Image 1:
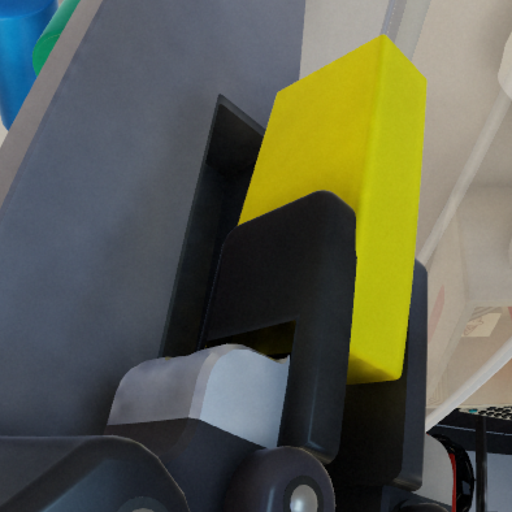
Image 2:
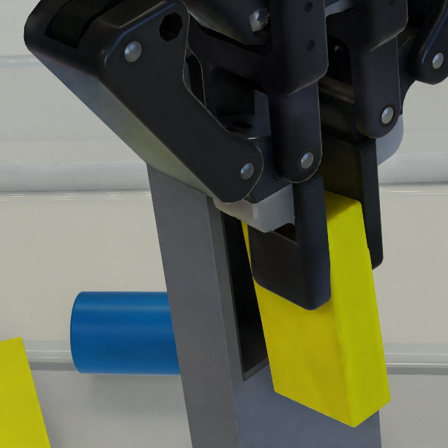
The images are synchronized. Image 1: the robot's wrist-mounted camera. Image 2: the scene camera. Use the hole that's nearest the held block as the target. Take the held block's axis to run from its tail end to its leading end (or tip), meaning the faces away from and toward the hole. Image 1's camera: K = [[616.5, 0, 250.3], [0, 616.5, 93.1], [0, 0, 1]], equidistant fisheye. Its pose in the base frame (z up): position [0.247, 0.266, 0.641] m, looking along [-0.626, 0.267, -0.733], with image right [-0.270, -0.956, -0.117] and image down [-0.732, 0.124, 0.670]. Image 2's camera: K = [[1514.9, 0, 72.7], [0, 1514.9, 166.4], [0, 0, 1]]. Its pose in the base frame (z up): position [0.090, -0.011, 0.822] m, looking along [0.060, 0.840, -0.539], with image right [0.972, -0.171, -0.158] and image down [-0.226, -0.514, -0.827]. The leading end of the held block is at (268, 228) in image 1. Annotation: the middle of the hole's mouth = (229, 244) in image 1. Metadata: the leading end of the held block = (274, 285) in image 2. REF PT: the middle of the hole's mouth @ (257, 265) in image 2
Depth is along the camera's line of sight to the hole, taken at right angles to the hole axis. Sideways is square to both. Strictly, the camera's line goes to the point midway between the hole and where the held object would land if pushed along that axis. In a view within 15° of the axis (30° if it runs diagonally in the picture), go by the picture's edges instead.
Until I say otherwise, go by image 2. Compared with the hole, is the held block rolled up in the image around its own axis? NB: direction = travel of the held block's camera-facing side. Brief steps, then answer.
Across its leading end, its midline runs from (255, 186) to (292, 379)
Matched to the hole, that would run from (253, 188) to (295, 377)
So it's rolled about 2° up in the image
Final answer: yes
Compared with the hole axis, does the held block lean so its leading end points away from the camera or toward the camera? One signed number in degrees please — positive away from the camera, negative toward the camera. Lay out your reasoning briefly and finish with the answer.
If it were straight, the held block would be seen about 54° from end-on
It's seen about 49° from end-on
Its tail end leans 54 - 49 = 5° toward the camera, so its leading end points away from the camera
Final answer: 5
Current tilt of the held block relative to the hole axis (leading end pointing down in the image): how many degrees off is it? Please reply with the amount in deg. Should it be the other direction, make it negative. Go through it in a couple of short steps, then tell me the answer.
Leading end at (274, 285)
20 mm back along its center line: (331, 308)
If it were straight, that would be at (332, 317)
The difference has a component of 7.4 px up in the image
At about 3.98 px/mm, that's 7.4 / 3.98 = 1.9 mm
Its tail end leans asin(1.9 / 20) = 5° that way, so its leading end points down in the image
Final answer: 5
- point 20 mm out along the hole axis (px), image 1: (309, 206)
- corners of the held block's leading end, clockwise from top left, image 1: (274, 90), (320, 130), (260, 394), (194, 362)
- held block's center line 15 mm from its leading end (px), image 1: (330, 207)
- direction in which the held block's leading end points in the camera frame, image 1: [-0.67, 0.38, 0.64]
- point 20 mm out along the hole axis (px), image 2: (313, 295)
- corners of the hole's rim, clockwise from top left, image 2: (218, 182), (272, 148), (293, 338), (244, 374)
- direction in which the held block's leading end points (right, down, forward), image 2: [-0.60, -0.22, 0.77]
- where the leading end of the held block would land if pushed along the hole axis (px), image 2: (252, 273)
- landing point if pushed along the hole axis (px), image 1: (238, 242)
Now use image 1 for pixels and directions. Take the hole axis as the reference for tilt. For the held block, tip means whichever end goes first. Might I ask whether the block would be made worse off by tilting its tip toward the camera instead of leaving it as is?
No
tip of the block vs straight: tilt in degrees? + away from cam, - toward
+6°
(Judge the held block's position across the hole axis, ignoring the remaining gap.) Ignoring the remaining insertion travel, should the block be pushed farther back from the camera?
No.
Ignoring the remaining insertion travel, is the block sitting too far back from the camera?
Yes.
